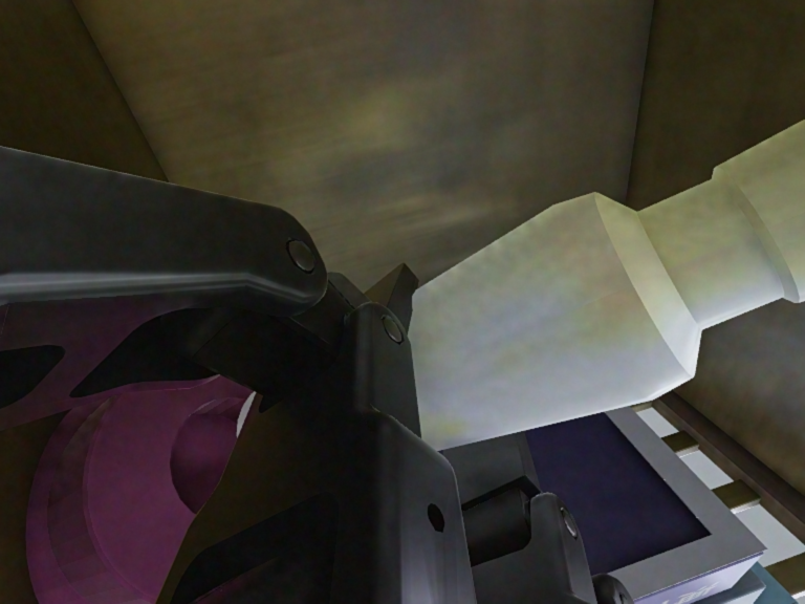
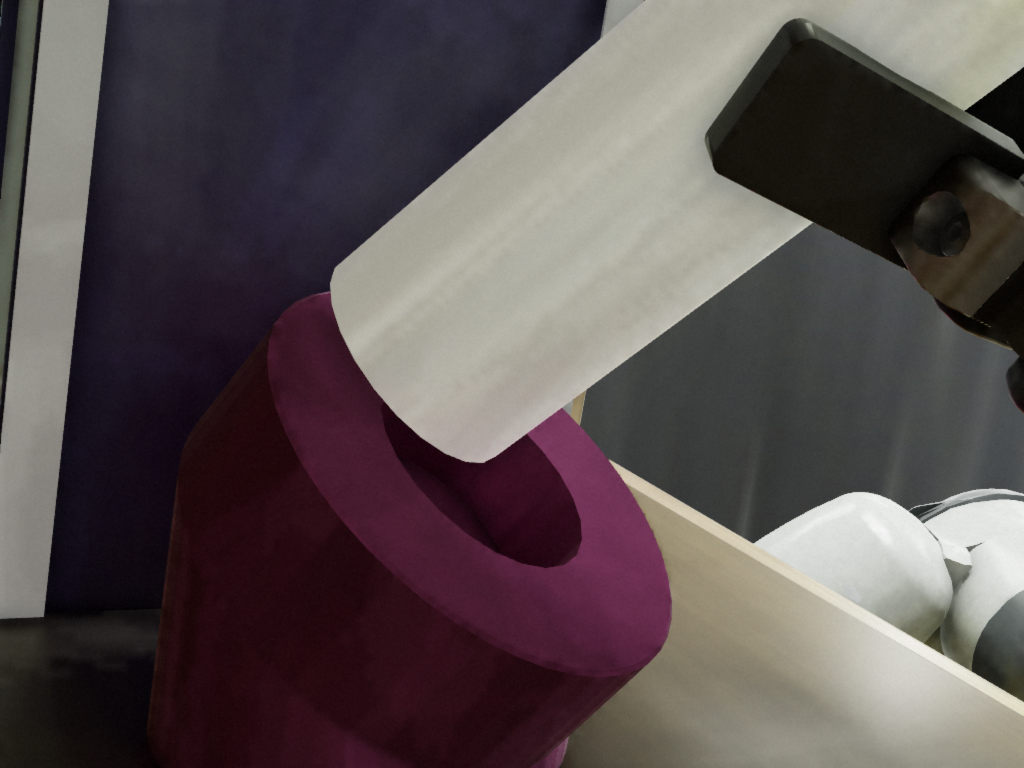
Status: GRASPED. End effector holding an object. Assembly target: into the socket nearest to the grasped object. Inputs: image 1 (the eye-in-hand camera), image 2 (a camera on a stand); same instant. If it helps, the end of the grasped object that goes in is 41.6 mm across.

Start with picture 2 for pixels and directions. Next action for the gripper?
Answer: Swing the object's rear end 10° to the left, pivoting on its leading end. Shift the object 20 mm to the right and 1 mm toward the viewer. Then slide it straight in.

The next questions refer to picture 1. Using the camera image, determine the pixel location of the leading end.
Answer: [289, 429]

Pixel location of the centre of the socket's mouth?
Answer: [235, 455]

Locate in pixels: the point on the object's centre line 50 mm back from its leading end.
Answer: [369, 396]

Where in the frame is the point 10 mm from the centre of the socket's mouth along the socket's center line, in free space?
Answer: [252, 447]

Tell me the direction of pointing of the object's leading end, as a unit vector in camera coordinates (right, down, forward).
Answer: [-0.69, 0.42, 0.59]

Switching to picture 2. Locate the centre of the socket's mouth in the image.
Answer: [484, 466]

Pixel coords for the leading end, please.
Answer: [418, 359]

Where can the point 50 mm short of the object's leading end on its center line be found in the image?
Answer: [649, 175]

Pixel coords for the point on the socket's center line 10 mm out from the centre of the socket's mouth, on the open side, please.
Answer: [520, 427]

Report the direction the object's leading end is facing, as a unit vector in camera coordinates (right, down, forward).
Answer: [-0.74, 0.56, 0.37]

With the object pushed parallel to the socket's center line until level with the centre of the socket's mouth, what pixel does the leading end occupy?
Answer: [396, 384]

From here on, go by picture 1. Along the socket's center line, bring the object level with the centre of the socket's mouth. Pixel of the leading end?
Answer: [279, 433]
